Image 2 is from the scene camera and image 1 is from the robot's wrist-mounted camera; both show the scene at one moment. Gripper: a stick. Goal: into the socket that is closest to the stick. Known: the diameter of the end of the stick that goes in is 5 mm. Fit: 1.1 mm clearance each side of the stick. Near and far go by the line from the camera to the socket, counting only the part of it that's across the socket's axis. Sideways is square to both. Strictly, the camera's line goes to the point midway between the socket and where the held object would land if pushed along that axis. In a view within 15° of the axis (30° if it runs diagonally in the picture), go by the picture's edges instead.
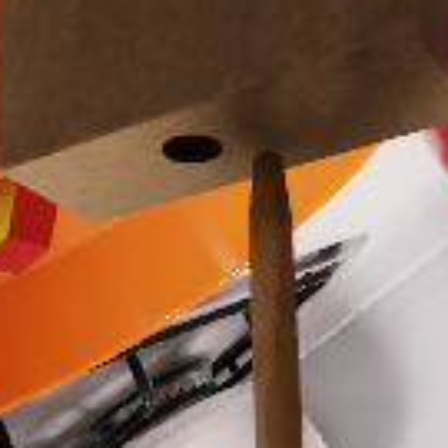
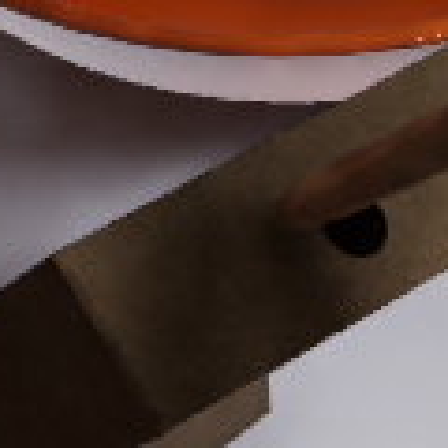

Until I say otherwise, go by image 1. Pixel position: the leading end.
[267, 153]
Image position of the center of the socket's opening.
[192, 149]
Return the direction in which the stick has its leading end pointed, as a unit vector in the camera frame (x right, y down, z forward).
[-0.01, -0.96, 0.27]
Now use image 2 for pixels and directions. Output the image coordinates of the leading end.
[280, 216]
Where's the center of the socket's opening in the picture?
[354, 222]
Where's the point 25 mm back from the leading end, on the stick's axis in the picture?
[437, 142]
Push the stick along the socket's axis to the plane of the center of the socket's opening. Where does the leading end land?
[274, 220]
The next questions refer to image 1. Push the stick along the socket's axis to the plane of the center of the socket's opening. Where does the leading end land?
[267, 144]
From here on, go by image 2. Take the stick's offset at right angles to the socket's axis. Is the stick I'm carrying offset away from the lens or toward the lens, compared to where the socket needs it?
It's offset toward the lens.
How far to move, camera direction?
7.7 mm away from the camera.
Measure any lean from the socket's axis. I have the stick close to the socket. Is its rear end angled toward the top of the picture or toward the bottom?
Bottom
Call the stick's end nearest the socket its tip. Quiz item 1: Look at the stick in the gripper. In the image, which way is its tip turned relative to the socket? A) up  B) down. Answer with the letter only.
A
